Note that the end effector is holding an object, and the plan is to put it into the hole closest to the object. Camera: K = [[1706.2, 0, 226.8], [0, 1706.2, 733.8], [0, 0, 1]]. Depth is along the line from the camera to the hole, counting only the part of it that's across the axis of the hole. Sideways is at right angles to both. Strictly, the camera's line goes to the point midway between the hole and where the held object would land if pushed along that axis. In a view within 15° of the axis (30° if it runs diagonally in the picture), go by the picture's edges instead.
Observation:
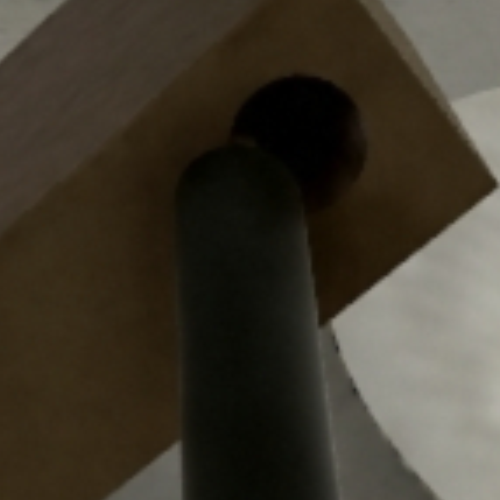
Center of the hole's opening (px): (298, 147)
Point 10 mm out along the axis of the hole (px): (322, 203)
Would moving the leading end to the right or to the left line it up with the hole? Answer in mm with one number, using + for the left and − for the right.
-5.8
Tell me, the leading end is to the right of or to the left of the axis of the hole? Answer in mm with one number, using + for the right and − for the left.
-5.8
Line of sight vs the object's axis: 29 deg
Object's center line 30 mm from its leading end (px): (253, 438)
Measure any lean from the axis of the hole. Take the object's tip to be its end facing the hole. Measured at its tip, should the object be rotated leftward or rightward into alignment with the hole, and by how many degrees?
Leftward, 8°
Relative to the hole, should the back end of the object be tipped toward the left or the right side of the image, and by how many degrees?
Toward the right side, 8 degrees
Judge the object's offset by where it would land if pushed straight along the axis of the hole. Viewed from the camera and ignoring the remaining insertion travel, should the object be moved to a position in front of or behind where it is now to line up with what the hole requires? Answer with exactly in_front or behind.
in_front
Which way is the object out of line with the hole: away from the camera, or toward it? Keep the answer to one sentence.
It is out of line away from the camera.
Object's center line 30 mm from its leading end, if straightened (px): (307, 406)
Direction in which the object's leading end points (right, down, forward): [-0.03, -0.72, 0.69]
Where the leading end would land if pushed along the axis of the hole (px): (232, 186)
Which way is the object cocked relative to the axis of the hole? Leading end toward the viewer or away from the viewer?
Toward
